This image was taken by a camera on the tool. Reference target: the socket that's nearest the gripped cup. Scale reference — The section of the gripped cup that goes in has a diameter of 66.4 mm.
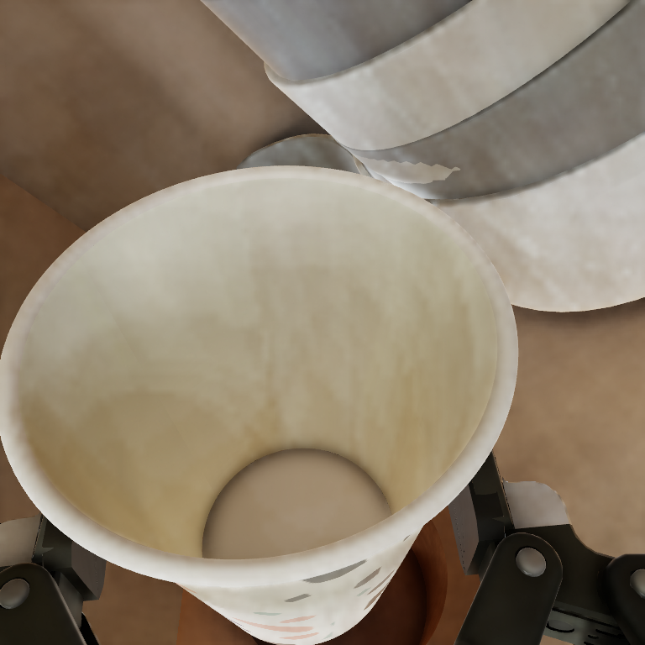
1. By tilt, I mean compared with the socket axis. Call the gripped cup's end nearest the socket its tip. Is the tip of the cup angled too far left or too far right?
Too far right

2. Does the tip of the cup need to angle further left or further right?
Further left

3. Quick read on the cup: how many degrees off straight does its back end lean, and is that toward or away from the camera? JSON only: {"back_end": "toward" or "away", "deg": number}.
{"back_end": "toward", "deg": 2}

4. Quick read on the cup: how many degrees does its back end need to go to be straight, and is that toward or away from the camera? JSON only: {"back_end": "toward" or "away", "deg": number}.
{"back_end": "away", "deg": 2}

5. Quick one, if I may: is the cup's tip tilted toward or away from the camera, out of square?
Away

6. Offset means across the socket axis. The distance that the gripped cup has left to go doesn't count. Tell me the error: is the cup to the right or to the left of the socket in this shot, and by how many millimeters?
To the left, 14.1 millimeters

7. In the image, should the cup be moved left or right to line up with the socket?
Right
